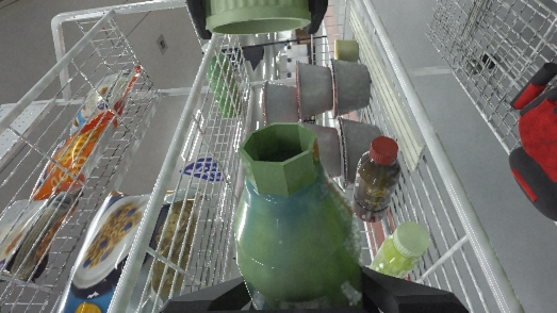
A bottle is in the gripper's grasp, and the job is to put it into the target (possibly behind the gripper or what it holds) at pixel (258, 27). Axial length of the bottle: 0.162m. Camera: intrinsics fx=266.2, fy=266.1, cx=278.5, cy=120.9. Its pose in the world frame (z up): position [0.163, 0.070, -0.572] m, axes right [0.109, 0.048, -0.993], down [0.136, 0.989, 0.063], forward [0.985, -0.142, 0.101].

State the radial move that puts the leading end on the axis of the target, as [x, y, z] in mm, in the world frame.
[-0.5, 0.2, 2.4]
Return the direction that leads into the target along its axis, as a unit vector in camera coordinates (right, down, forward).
[-0.09, -0.98, -0.20]
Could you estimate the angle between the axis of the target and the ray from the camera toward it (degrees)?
82°
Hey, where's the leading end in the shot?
(277, 140)
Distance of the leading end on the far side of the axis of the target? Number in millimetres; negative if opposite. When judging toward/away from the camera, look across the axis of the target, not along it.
0.2
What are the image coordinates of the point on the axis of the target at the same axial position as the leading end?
(270, 141)
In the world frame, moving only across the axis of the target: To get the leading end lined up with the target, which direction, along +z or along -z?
+z
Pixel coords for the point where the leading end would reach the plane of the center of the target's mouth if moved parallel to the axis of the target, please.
(266, 26)
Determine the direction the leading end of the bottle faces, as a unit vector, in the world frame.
[-0.61, -0.79, 0.06]
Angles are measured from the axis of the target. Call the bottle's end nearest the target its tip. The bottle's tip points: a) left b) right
a
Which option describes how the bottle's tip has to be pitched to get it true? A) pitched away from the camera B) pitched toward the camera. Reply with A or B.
A
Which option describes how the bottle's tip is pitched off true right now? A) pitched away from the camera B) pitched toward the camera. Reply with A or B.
B
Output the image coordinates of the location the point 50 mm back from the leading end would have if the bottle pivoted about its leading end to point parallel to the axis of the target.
(289, 268)
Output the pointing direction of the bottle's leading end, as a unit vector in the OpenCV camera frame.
[-0.16, -0.86, -0.48]
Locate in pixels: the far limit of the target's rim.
(259, 33)
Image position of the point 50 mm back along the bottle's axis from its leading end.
(297, 237)
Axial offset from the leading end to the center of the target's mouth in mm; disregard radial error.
36.9 mm
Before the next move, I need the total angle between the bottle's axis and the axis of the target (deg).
18°
